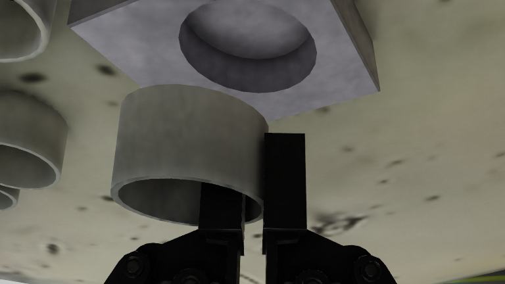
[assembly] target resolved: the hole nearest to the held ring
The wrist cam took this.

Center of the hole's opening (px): [249, 51]
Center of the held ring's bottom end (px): [197, 122]
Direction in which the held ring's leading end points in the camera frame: [0.01, -0.91, 0.40]
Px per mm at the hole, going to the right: 4.4
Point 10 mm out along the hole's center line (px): [250, 87]
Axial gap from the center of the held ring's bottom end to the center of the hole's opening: 20 mm
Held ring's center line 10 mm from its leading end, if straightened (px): [196, 165]
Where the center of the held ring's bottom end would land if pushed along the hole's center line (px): [200, 47]
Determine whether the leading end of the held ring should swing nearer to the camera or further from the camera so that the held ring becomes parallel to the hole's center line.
Further
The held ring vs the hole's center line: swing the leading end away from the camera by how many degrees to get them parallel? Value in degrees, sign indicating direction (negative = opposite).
5
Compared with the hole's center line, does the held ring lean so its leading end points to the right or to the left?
Right
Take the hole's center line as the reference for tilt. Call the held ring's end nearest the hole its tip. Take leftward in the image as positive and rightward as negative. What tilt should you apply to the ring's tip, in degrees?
2°
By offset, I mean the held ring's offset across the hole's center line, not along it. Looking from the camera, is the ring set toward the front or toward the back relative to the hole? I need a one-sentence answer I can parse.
It is set toward the front.
